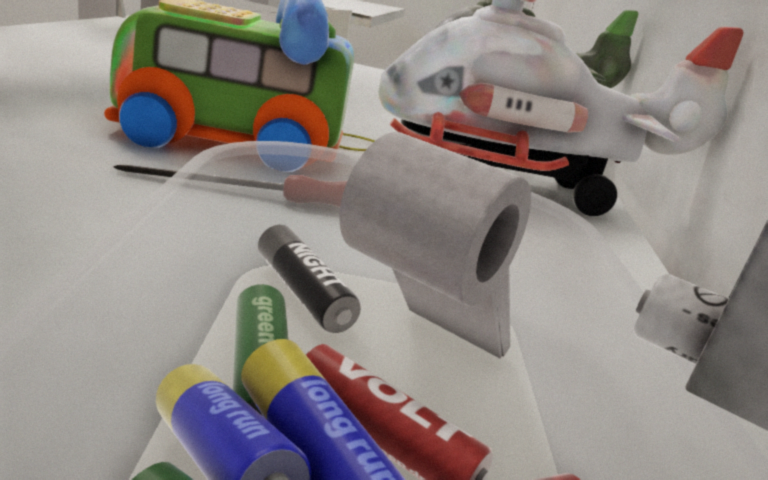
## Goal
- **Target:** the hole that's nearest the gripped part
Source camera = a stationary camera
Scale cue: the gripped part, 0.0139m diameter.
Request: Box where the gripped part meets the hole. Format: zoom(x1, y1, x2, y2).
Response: zoom(340, 40, 740, 440)
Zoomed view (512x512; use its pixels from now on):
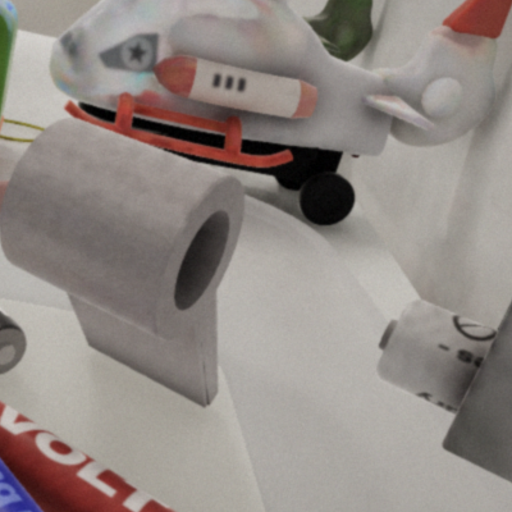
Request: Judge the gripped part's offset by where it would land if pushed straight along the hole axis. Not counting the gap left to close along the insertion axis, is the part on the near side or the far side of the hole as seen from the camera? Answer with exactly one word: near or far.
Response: near
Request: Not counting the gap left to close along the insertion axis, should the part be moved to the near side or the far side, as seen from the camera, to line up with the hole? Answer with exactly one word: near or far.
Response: far
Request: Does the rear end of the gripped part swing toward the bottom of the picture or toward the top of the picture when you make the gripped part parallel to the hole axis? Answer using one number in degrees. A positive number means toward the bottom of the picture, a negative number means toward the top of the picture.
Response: -1
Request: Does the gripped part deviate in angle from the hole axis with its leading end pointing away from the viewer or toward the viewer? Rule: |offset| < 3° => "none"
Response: none
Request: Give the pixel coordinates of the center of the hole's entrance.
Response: [202, 260]
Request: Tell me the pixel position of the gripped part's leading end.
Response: [385, 333]
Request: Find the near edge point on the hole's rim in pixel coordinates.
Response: [185, 253]
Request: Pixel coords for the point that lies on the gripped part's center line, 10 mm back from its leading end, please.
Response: [451, 362]
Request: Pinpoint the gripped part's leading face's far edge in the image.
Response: [389, 335]
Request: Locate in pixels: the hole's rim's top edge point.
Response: [225, 210]
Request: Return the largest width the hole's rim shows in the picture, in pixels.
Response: 109 px
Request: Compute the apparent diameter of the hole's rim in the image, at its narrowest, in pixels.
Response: 35 px
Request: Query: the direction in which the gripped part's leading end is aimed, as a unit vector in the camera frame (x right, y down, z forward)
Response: [-0.79, -0.39, 0.47]
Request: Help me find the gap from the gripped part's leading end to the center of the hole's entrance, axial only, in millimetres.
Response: 33.7 mm
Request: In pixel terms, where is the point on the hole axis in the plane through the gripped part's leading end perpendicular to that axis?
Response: [386, 340]
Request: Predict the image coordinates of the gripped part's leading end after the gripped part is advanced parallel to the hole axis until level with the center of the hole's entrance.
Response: [195, 251]
